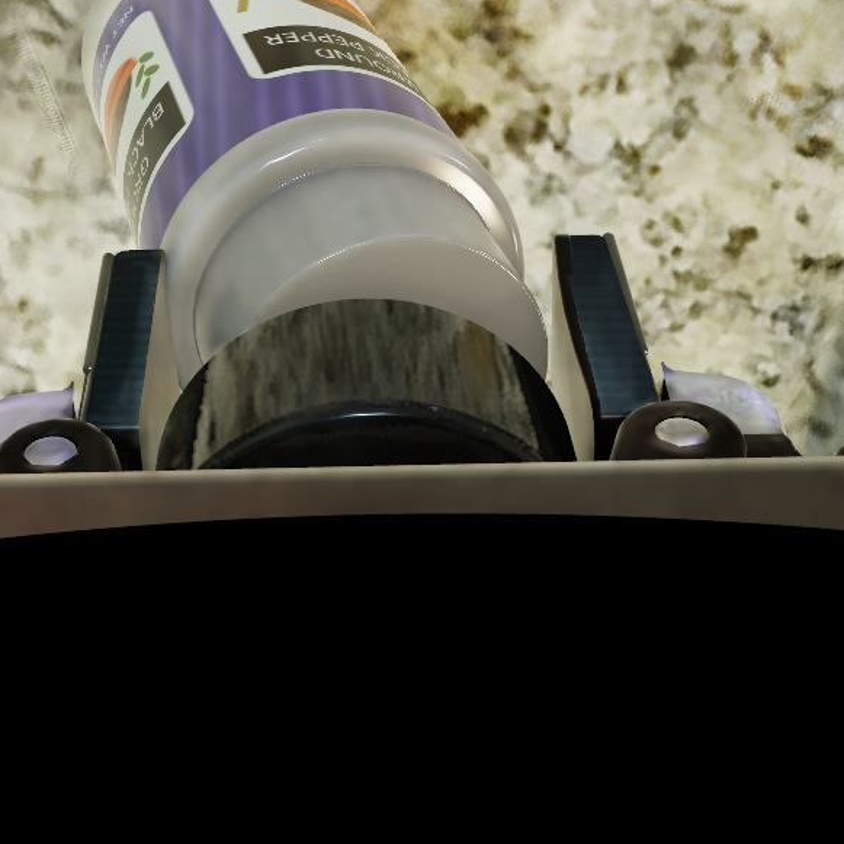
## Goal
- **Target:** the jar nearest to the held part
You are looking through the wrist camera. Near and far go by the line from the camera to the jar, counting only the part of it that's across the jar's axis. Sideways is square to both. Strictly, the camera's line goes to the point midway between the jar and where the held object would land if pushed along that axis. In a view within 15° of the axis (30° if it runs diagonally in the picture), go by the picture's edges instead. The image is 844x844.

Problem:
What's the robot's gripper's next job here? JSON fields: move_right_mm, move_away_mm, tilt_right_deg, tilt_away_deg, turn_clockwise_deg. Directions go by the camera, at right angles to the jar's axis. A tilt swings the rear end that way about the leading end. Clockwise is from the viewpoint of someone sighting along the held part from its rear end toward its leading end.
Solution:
{"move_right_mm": 7.1, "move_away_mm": 0.3, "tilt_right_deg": 11, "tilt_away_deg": 8, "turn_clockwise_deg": 0}
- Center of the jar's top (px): (389, 386)
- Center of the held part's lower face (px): (365, 484)
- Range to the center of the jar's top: 19.0 cm
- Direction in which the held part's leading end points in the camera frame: [0.00, -0.41, 0.91]
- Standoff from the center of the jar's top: 14 mm
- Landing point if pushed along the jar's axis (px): (332, 410)
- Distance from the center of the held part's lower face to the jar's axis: 7 mm
